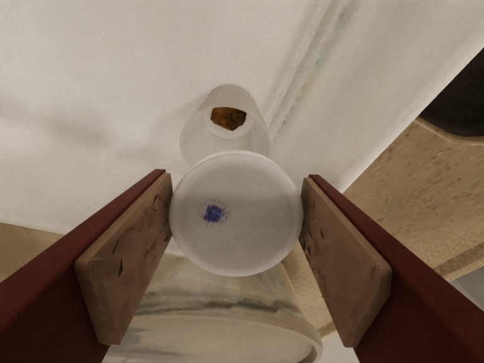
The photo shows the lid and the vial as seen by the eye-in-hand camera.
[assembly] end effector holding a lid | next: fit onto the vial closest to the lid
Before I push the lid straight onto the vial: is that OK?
Not yet. Swing the lid's rear end 21° away from the camera, pivoting on its leading end. Shift the lid 5.5 mm left and 10.4 mm towards the camera. Then slide it straight on.
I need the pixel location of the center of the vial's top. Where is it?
x=225, y=151
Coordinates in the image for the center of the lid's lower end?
x=236, y=210
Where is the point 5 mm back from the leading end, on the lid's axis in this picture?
x=236, y=216
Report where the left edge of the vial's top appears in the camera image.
x=179, y=149
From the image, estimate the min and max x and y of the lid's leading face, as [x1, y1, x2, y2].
[176, 149, 296, 261]
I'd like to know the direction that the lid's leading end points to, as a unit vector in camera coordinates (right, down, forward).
[-0.03, -0.27, 0.96]
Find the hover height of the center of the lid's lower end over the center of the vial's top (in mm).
24.7 mm
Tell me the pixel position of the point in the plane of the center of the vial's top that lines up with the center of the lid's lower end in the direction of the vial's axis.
x=237, y=172
